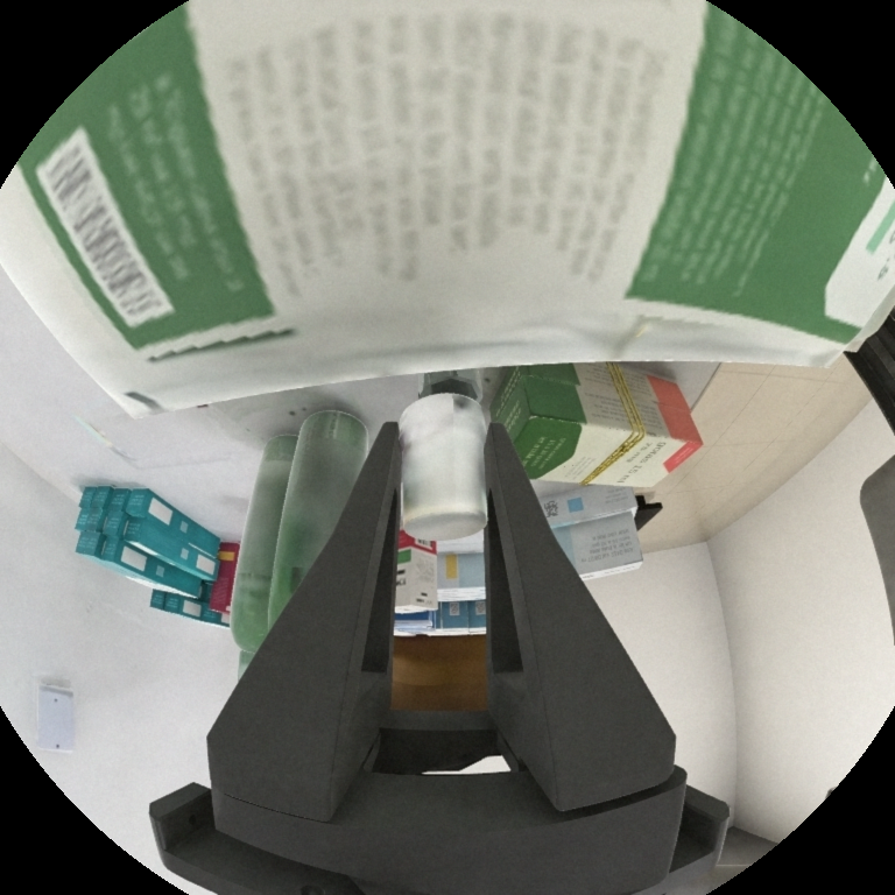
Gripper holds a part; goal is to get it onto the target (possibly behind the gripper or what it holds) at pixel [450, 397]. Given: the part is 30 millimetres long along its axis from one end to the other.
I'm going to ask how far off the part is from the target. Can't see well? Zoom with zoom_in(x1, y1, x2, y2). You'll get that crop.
zoom_in(300, 340, 570, 610)
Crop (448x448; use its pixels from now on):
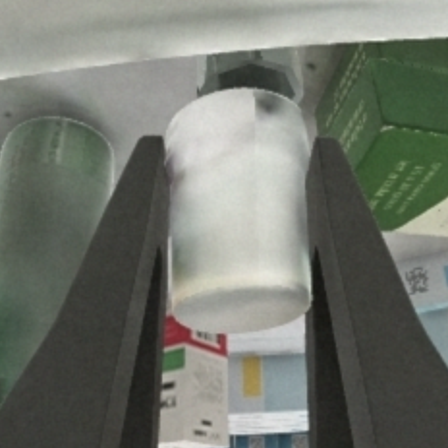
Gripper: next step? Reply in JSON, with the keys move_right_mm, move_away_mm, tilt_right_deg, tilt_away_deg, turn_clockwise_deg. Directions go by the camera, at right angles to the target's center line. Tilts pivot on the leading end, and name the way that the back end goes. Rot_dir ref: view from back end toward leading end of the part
{"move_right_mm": 2.7, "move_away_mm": -0.2, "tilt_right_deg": 0, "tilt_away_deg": 0, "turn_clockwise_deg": 0}
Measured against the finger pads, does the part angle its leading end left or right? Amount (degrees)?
Left, 2°
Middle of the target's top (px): [250, 95]
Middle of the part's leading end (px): [235, 131]
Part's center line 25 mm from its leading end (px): [239, 280]
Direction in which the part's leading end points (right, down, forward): [-0.03, -0.83, 0.56]
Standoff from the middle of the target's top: 7.1 mm
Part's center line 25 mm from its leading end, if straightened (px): [238, 281]
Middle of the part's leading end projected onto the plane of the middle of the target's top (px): [234, 97]
